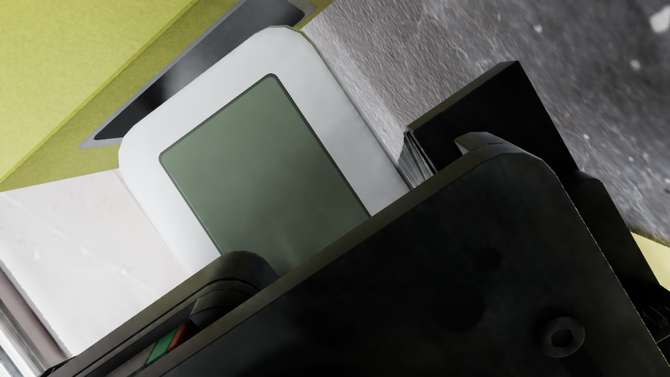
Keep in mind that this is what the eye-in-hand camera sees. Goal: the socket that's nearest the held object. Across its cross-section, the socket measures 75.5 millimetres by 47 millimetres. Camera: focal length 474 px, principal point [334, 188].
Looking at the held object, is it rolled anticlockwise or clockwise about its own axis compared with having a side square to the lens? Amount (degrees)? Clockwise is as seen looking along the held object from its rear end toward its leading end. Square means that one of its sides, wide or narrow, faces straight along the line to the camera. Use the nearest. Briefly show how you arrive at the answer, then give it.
Across its leading end, its midline runs from [152, 137] to [285, 37]
Square to the camera, that would run from [143, 135] to [288, 43]
So it's rolled about 14° anticlockwise
=> 14° anticlockwise
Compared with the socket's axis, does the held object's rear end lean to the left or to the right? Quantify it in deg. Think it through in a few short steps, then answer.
Leading end at [217, 88]
50 mm back along its center line: [296, 207]
If it were straight, that would be at [300, 204]
The difference has a component of 4.5 px to the left
At about 2.86 px/mm, that's 4.5 / 2.86 = 1.6 mm
Its rear end leans asin(1.6 / 50) = 2° that way, so its leading end points to the right
=> 2° left
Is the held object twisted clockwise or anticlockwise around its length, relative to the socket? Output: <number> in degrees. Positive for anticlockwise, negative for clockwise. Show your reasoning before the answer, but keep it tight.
Across its leading end, its midline runs from [152, 137] to [285, 37]
Matched to the socket, that would run from [157, 137] to [283, 35]
So it's rolled about 7° clockwise
=> -7
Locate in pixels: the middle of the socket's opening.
[206, 73]
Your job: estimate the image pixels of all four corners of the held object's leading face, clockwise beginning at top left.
[116, 135], [268, 19], [299, 51], [180, 139]
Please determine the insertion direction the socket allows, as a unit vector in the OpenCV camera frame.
[-0.58, -0.81, -0.02]
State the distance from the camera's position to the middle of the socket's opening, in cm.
17.6 cm
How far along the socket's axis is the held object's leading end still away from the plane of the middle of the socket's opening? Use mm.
6.5 mm
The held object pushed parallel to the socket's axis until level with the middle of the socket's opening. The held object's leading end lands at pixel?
[206, 73]
